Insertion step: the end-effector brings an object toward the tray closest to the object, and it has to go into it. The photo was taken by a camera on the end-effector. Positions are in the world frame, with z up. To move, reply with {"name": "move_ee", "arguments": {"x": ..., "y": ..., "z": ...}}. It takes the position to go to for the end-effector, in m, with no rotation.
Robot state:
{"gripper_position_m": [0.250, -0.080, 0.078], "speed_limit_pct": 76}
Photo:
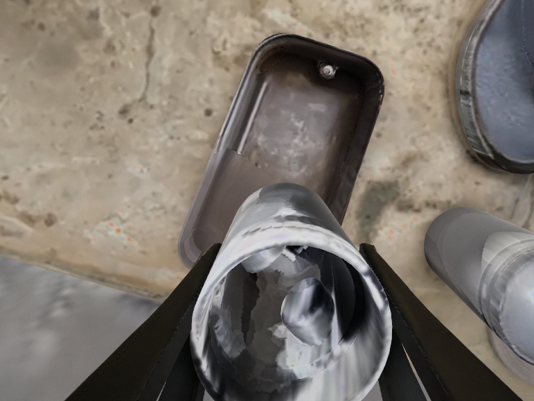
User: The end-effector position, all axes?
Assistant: [0.250, -0.080, 0.078]
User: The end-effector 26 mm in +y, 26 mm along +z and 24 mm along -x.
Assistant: {"name": "move_ee", "arguments": {"x": 0.226, "y": -0.054, "z": 0.104}}
